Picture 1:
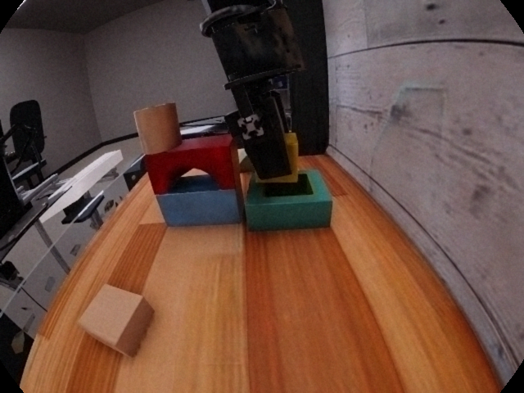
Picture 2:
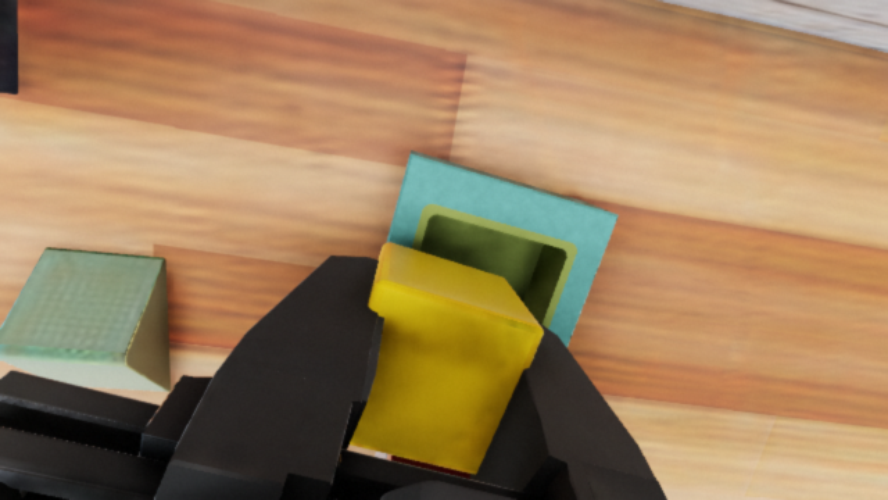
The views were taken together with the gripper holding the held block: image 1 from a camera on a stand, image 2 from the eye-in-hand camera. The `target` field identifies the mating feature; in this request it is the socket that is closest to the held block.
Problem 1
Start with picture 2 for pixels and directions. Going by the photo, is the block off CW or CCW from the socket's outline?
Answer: It's off 3° CW.
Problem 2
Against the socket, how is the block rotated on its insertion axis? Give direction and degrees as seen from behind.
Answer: Clockwise 3°
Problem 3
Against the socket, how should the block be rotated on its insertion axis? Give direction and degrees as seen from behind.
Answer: Anticlockwise 3°
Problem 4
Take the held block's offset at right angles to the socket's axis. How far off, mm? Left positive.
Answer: 12.8 mm
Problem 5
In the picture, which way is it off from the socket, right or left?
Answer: left
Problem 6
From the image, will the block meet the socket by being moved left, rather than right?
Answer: No
